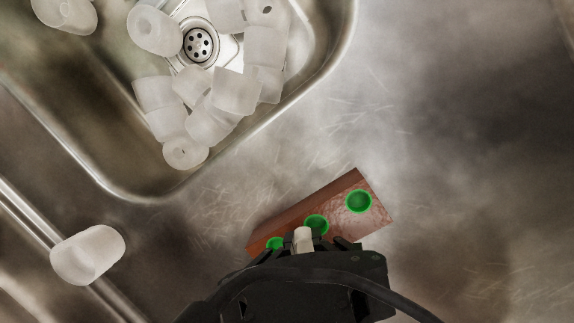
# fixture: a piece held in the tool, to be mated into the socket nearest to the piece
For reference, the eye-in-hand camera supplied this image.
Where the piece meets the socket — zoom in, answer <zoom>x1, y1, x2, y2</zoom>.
<zoom>260, 190, 360, 290</zoom>
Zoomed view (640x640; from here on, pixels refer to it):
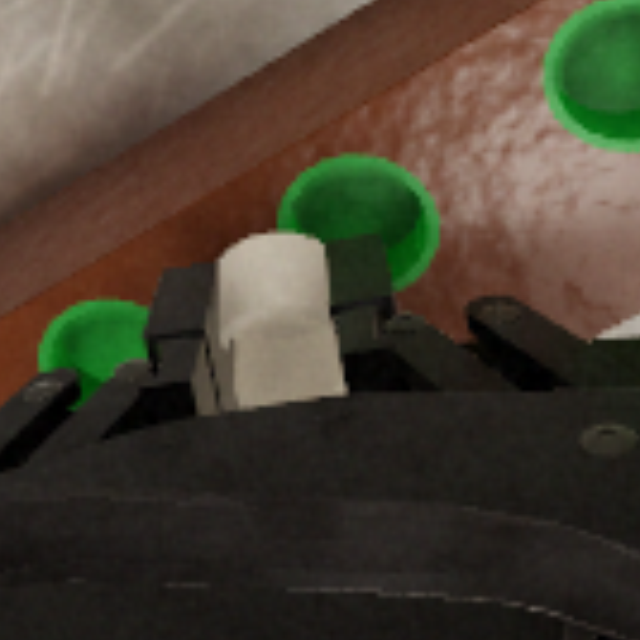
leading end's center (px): (279, 283)
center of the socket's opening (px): (357, 228)
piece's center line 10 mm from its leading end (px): (283, 339)
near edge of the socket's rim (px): (358, 164)
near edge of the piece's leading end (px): (279, 226)
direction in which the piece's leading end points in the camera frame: [0.02, -0.39, 0.92]
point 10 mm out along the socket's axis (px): (359, 269)
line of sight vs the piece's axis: 42°
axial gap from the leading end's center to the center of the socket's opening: 10.4 mm
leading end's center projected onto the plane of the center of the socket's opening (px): (281, 240)

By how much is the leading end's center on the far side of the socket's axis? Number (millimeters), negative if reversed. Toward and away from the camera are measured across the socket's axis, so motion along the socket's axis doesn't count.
2.4

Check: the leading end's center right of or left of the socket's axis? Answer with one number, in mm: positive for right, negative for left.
-10.7

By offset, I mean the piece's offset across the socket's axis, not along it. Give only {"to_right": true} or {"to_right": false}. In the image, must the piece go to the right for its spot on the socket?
{"to_right": true}

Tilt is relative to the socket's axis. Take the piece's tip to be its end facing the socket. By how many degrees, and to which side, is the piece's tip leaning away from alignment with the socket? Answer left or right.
5 degrees, left

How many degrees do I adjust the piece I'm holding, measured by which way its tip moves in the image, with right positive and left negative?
5°

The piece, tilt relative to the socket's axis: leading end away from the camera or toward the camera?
toward

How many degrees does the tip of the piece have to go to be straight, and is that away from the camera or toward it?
8°, away from the camera
